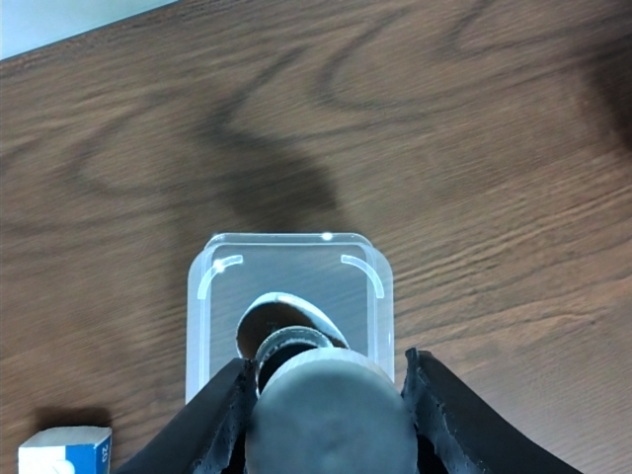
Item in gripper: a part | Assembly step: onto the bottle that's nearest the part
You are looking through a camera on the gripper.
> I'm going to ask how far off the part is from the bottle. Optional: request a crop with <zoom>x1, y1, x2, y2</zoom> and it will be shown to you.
<zoom>210, 230, 450, 470</zoom>
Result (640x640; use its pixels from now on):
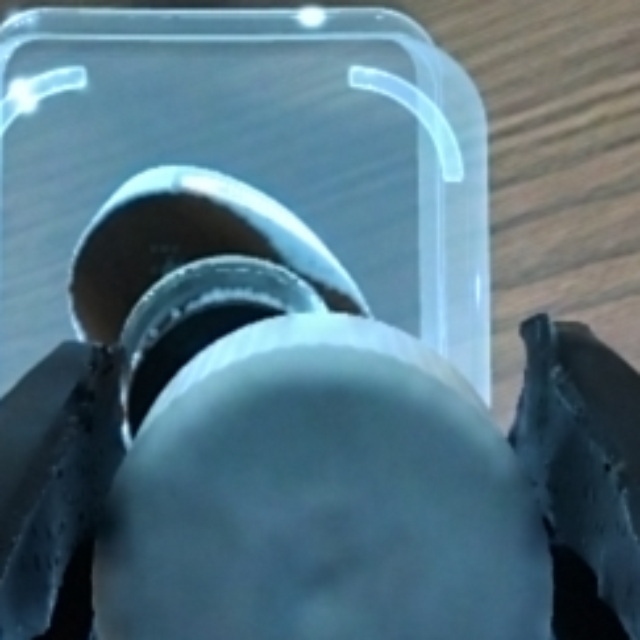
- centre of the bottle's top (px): (234,411)
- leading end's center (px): (320,515)
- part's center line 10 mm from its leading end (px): (321,559)
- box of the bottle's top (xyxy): [123, 300, 343, 523]
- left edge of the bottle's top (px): (123,413)
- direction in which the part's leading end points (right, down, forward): [0.03, 0.11, 0.99]
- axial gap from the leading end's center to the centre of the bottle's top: 46 mm
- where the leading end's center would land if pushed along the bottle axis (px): (281,368)
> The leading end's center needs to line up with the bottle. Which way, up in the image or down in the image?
down
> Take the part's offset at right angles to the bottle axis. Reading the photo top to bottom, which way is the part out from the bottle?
Toward the top
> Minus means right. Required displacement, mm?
5 mm
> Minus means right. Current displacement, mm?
-5 mm
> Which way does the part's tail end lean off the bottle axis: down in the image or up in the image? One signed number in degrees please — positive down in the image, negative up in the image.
-4
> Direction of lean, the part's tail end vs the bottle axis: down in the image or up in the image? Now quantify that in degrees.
4° up
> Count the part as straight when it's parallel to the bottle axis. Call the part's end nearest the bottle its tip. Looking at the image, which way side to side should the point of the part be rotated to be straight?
Left
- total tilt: 6°
